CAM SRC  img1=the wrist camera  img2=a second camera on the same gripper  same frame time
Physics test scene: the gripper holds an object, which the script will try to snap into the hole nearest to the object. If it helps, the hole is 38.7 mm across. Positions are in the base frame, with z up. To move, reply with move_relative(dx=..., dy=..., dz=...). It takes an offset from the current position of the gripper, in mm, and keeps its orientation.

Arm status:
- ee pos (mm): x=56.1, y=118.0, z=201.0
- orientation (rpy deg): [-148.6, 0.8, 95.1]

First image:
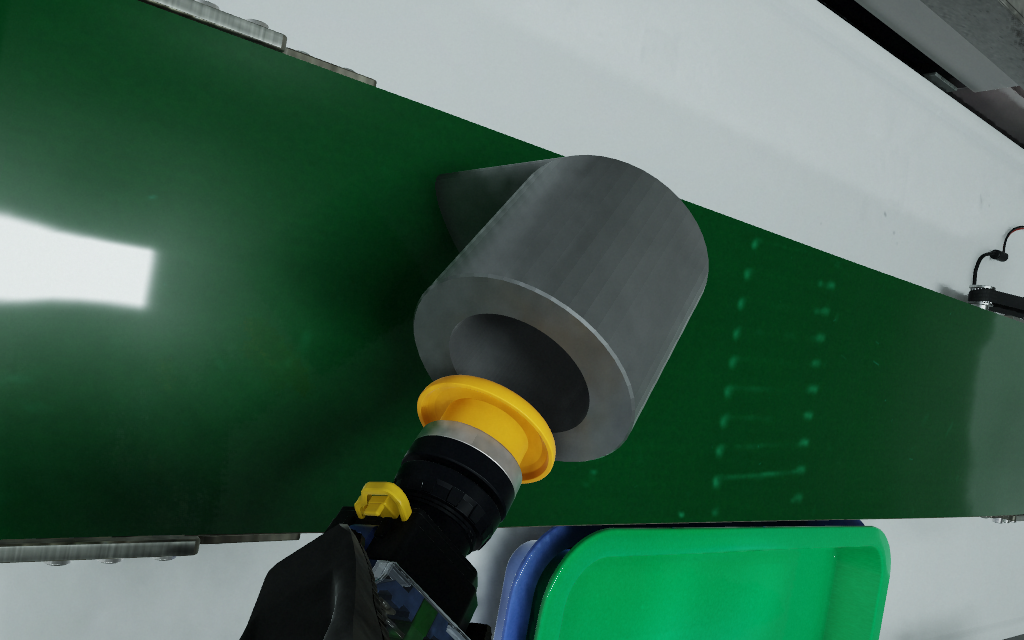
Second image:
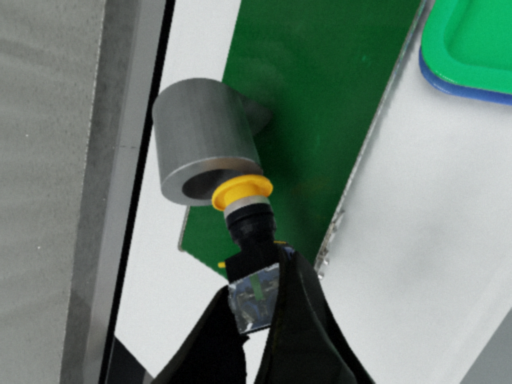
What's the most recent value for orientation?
[-148.6, 0.8, 95.1]
